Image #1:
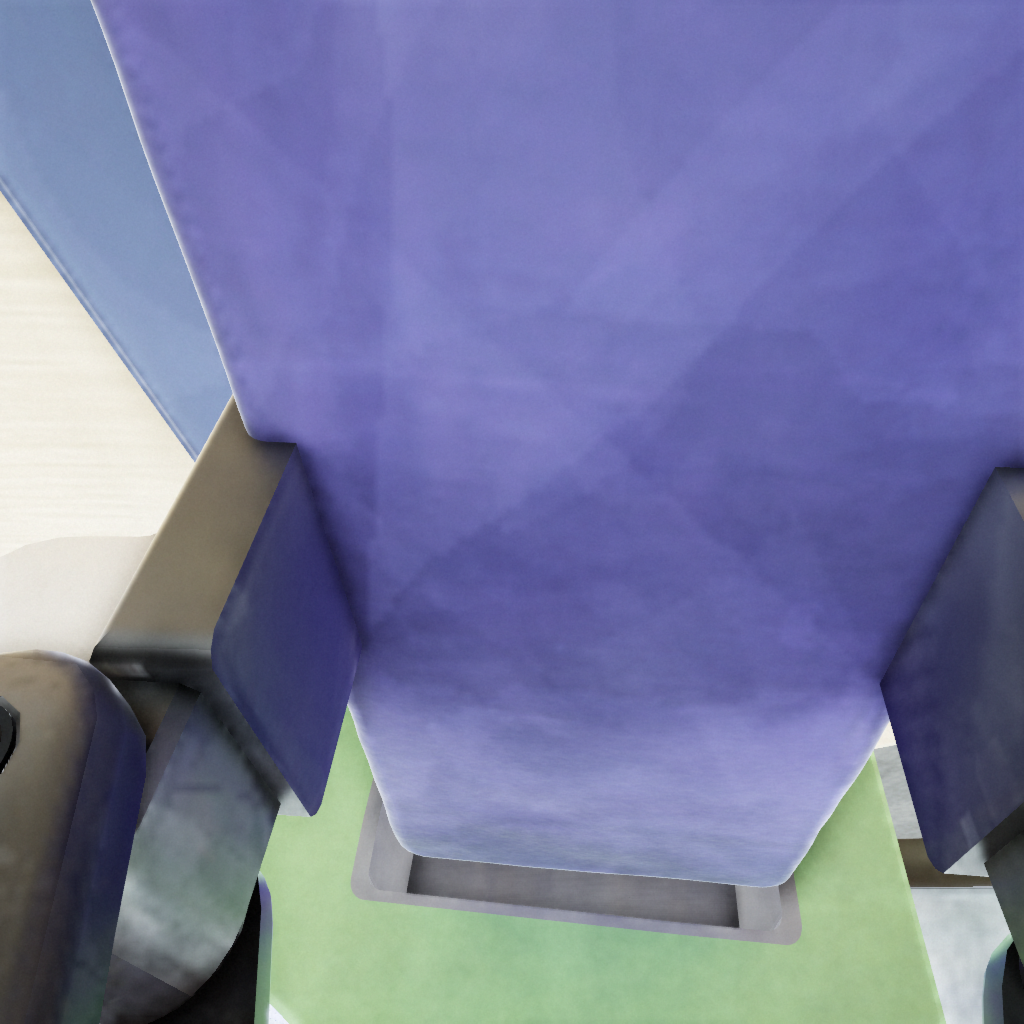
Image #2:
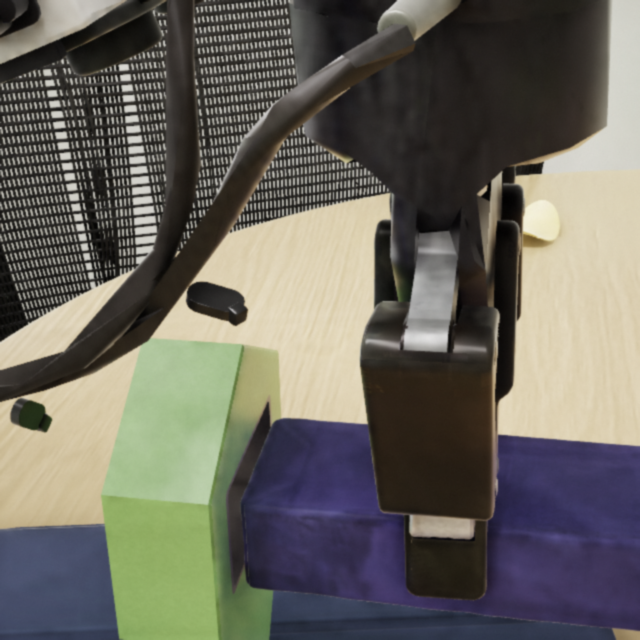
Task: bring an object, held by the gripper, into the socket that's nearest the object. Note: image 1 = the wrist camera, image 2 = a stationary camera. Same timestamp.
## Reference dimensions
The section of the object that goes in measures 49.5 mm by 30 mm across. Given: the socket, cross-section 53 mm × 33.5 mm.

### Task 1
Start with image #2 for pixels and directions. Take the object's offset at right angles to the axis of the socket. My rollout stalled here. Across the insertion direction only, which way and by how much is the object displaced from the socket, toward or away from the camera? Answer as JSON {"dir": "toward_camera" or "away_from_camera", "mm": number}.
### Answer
{"dir": "toward_camera", "mm": 1}
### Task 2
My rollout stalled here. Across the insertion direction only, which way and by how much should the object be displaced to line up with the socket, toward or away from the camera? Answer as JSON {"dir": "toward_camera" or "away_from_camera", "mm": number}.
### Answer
{"dir": "away_from_camera", "mm": 1}
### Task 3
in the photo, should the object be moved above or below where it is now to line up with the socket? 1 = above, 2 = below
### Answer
1
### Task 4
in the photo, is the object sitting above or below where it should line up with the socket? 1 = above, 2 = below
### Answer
2
